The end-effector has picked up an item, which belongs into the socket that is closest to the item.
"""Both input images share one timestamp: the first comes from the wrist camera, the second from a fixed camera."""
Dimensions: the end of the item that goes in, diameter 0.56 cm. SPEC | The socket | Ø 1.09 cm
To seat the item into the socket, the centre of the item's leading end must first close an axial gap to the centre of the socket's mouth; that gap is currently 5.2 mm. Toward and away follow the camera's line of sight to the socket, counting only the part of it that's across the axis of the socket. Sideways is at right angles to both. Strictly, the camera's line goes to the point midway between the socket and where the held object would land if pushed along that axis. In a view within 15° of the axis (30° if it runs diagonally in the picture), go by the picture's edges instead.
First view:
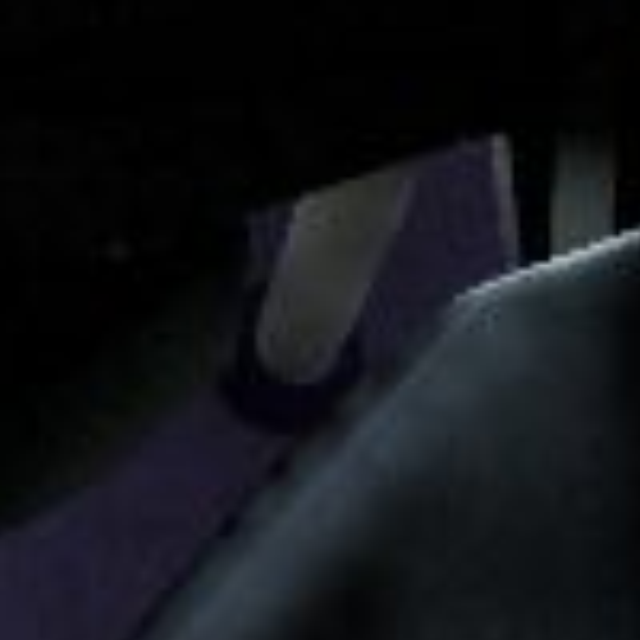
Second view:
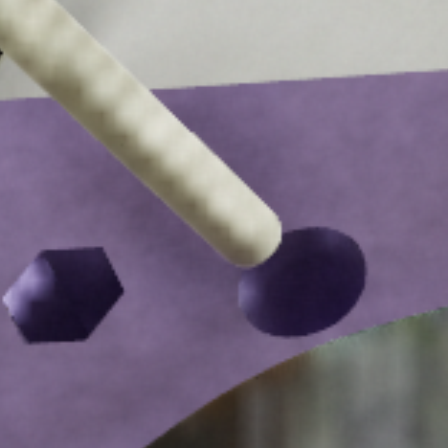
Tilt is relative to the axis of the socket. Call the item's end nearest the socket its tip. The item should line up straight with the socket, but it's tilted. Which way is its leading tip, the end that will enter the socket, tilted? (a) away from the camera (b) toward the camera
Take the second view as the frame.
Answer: b
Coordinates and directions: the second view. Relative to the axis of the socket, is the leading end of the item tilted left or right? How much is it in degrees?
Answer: 16 degrees right
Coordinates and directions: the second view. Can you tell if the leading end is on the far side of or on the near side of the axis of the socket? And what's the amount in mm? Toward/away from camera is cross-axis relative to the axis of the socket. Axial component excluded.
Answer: 1.0 mm to the far side
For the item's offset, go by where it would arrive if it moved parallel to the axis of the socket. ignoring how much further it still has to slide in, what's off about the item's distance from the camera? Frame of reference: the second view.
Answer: it's too far
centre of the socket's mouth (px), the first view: [285, 359]
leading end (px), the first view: [295, 344]
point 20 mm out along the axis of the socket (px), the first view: [352, 196]
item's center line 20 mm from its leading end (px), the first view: [321, 280]
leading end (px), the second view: [261, 246]
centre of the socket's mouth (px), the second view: [302, 282]
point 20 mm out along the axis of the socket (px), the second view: [231, 139]
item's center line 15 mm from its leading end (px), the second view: [149, 141]
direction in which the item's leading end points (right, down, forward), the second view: [0.59, 0.51, 0.63]
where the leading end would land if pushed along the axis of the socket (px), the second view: [279, 282]
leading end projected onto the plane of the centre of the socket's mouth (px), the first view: [278, 385]
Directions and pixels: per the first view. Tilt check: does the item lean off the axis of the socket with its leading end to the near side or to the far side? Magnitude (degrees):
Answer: 21 degrees to the far side
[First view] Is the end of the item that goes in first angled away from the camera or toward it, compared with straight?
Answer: away
